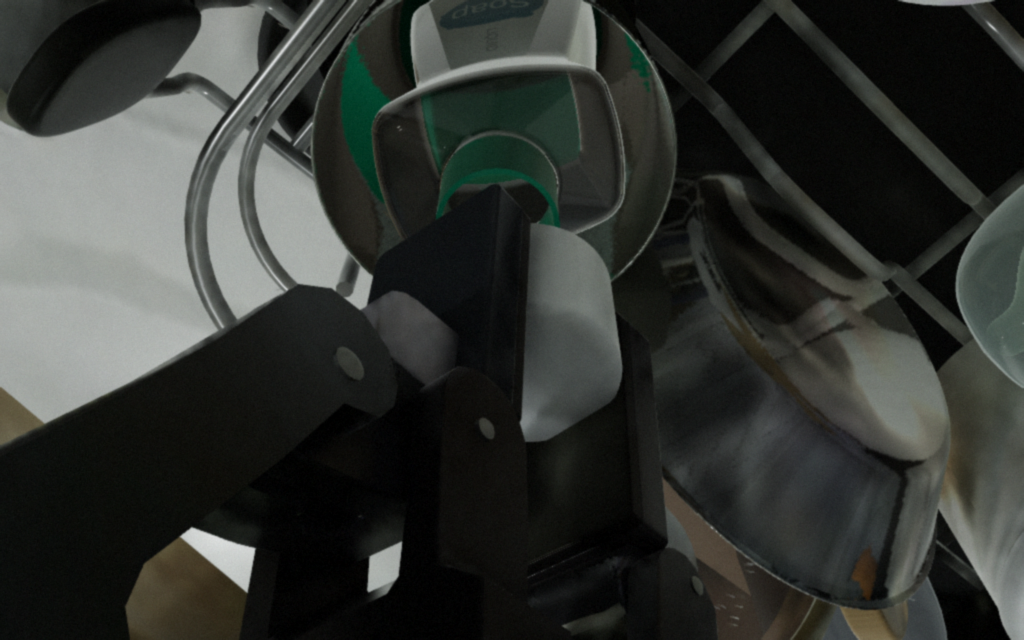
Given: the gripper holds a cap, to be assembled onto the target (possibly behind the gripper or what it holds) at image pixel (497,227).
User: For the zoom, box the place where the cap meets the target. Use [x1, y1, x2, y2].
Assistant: [330, 60, 680, 410]
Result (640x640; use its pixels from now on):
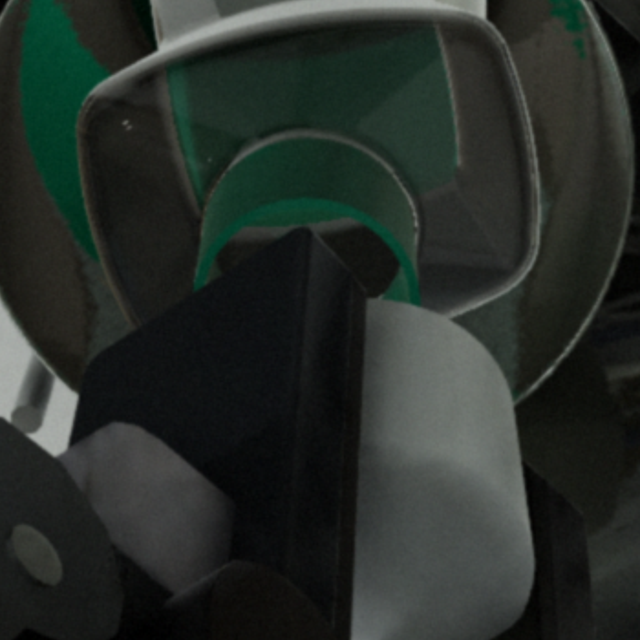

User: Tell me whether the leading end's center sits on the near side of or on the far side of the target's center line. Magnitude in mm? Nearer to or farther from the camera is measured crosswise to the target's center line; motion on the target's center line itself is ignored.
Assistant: near side, 2 mm

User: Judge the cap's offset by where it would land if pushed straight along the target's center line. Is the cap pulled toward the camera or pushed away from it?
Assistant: pulled

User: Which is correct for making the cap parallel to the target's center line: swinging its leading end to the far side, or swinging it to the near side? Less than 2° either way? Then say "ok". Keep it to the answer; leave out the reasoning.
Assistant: far side

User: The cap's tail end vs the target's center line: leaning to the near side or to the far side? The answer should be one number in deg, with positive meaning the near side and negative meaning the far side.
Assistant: -8

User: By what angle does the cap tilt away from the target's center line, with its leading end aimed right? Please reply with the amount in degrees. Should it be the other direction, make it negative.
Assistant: -1
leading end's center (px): (360, 427)
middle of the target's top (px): (306, 305)
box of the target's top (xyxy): [194, 199, 421, 407]
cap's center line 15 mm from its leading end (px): (366, 553)
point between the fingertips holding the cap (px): (358, 435)
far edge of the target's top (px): (307, 408)
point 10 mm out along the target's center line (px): (305, 354)
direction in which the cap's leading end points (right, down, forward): [-0.02, -0.61, 0.79]
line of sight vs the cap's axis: 36°
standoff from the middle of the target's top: 28 mm
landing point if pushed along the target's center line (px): (355, 281)
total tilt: 8°
